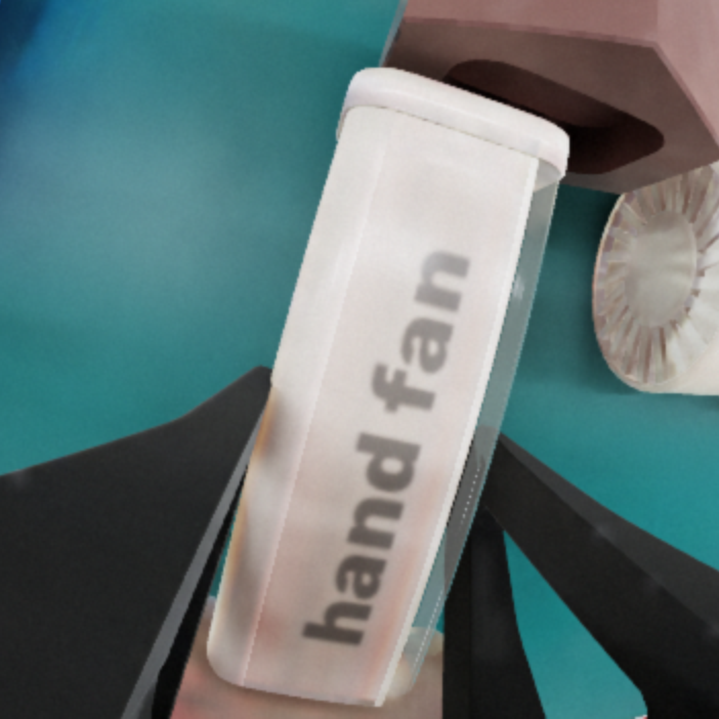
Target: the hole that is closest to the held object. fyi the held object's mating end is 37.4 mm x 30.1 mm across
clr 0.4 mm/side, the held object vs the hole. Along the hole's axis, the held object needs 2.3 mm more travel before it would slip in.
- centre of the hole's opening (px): [540, 126]
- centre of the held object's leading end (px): [452, 122]
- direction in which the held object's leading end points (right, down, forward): [0.26, -0.95, 0.16]
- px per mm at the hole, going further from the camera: 2.4
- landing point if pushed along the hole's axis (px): [455, 111]
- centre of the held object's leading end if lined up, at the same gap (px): [538, 138]

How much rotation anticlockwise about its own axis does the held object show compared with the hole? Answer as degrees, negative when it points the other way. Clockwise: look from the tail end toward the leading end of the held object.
1

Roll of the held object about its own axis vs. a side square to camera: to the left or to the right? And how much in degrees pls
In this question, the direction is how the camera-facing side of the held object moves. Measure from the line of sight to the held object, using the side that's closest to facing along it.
right, 11 degrees

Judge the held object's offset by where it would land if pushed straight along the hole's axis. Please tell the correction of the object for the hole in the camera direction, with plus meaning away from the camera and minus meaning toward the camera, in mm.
-2 mm

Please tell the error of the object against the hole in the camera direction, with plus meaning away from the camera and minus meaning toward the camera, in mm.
+2 mm
